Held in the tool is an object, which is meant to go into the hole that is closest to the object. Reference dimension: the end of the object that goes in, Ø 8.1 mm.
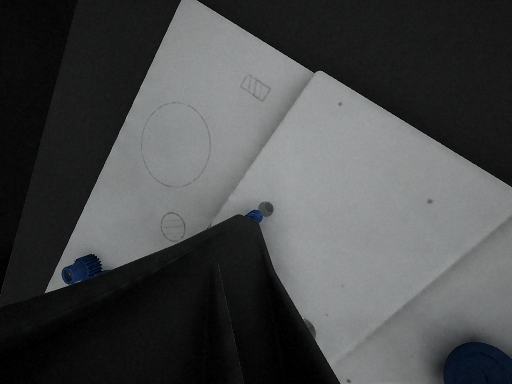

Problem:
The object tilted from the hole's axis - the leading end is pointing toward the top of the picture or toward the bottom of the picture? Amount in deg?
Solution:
Unclear from this view: probably between 32 degrees up and 3 degrees up. I'd look again from closer, or from another side.

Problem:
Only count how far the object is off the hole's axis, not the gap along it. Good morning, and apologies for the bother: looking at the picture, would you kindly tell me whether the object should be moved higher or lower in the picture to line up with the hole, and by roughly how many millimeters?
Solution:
Higher, by 3.9 mm

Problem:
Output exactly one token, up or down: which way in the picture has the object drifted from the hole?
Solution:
down

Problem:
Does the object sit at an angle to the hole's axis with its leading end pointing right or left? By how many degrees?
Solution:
Can't tell exactly from this view: somewhere between 17 degrees left and 13 degrees right. A closer look or another angle would help.

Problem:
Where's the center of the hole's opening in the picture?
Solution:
(265, 209)

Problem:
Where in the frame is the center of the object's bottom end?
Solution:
(256, 216)

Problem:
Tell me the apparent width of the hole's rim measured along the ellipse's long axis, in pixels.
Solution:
16 px

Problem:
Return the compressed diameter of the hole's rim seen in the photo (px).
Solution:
15 px

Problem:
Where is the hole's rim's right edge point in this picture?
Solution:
(273, 209)

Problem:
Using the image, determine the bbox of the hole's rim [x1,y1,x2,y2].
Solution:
[258, 201, 273, 216]

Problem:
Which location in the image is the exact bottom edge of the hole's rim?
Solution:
(265, 216)

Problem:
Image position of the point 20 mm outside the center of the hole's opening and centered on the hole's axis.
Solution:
(255, 215)

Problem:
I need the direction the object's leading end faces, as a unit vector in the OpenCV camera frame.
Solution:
[0.41, -0.22, 0.88]

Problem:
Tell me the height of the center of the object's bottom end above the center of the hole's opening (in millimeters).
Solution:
2.6 mm

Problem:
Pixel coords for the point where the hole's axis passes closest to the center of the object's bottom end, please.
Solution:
(264, 209)

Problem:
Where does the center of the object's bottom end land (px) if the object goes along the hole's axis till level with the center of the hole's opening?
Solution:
(257, 215)
